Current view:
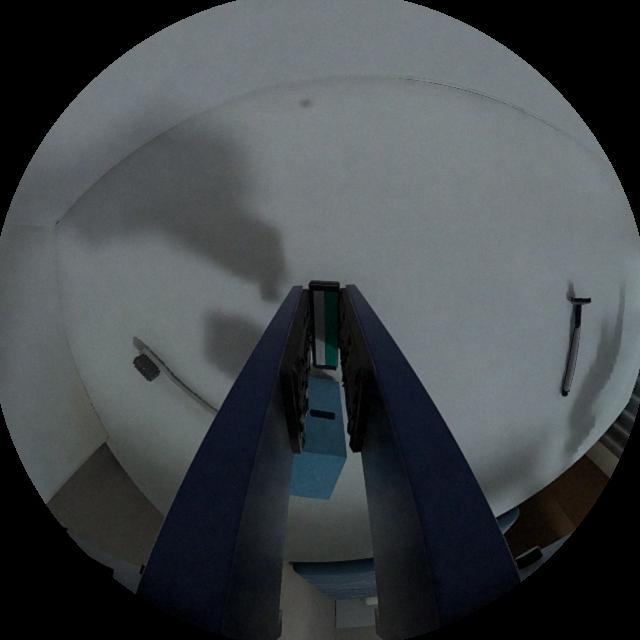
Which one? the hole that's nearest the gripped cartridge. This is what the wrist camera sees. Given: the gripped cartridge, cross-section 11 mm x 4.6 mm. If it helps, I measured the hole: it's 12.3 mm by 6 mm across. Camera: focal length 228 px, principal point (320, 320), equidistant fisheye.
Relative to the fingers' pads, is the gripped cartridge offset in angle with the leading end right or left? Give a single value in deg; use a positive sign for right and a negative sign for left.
0

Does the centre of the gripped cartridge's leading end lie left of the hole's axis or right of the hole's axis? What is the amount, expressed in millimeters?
left, 4 mm

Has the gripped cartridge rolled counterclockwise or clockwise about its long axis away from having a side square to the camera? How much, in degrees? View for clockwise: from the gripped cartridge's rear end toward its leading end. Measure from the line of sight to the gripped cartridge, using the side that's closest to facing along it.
clockwise, 11 degrees

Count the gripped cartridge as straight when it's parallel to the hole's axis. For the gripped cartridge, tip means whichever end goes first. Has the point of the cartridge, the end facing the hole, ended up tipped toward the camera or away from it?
Away from it

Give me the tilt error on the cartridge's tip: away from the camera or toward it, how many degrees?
Away from the camera, 18°

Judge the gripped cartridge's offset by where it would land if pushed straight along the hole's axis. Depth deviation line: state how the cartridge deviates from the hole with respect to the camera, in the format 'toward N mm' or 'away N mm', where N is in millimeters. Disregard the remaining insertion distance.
away 1 mm

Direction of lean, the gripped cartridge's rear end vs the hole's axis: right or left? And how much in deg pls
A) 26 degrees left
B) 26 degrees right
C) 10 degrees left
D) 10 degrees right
C

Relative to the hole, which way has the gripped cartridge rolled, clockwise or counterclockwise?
clockwise
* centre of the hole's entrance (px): (322, 414)
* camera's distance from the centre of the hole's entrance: 11.1 cm
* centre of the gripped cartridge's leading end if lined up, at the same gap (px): (333, 369)
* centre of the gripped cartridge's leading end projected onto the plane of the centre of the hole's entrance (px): (315, 411)
